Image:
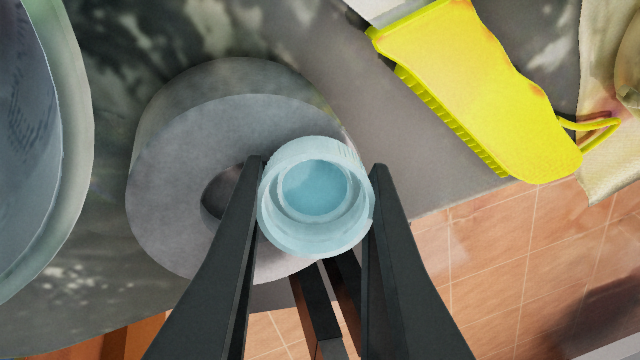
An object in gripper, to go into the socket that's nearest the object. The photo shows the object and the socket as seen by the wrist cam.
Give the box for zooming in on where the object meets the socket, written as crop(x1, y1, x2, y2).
crop(130, 0, 490, 360)
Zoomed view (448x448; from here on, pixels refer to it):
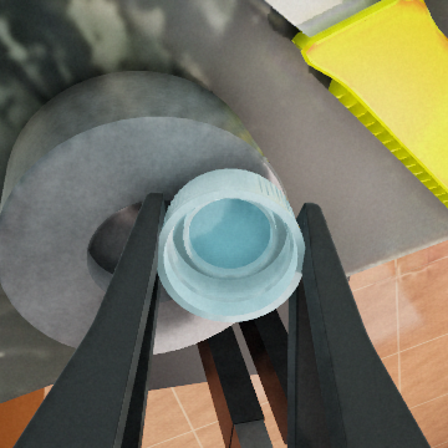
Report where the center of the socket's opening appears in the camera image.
[154, 255]
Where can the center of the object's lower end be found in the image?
[229, 227]
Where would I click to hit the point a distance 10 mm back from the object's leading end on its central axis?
[230, 246]
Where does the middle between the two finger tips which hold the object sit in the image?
[232, 207]
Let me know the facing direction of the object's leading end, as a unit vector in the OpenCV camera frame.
[-0.03, -0.42, 0.91]
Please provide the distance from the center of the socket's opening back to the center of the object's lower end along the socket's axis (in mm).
6
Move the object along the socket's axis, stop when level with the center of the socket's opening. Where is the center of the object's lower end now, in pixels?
[223, 214]
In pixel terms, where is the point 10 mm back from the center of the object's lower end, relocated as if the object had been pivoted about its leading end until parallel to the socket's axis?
[241, 252]
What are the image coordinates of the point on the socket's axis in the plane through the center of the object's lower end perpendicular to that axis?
[157, 269]
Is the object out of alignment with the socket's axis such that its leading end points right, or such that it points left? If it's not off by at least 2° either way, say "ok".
right
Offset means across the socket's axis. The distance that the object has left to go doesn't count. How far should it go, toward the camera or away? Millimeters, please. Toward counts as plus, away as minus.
-5 mm
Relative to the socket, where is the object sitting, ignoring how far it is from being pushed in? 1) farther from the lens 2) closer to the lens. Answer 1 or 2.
2
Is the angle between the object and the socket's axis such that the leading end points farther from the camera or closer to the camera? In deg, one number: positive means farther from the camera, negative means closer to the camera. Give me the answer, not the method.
+13.2
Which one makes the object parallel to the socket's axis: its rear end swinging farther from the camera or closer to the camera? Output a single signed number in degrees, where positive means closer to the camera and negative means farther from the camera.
-13.2
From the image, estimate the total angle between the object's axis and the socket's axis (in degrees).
17.1
